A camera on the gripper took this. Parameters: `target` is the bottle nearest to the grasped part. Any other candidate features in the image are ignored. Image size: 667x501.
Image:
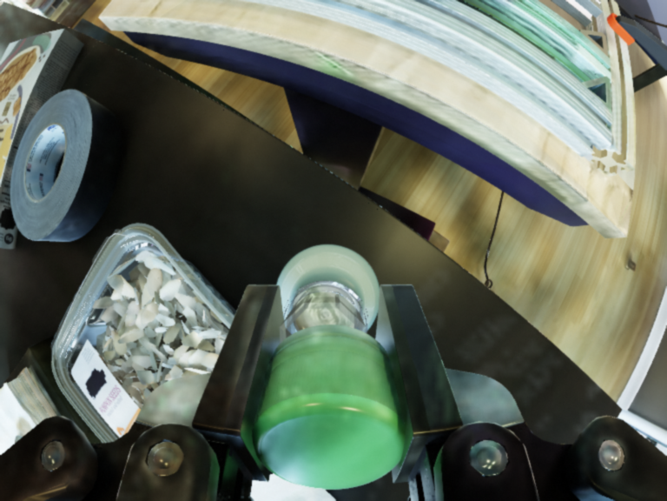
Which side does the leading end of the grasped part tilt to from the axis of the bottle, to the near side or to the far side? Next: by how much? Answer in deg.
14.8° to the near side
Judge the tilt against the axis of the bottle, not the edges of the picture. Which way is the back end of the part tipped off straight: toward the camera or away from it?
The back end is tipped away from the camera.
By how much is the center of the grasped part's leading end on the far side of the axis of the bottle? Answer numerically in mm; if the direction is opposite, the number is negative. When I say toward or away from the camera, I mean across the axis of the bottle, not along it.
4.8
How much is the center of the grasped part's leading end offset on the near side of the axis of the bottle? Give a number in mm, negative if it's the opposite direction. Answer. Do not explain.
-4.8
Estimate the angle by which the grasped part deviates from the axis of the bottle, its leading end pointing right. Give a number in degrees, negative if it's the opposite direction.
-0.7
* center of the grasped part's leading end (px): (330, 376)
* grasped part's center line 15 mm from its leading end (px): (329, 431)
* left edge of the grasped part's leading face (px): (268, 372)
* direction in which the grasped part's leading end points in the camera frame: [0.00, -0.25, 0.97]
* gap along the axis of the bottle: 7.2 mm
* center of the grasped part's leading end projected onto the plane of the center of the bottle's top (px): (330, 364)
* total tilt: 14.8°
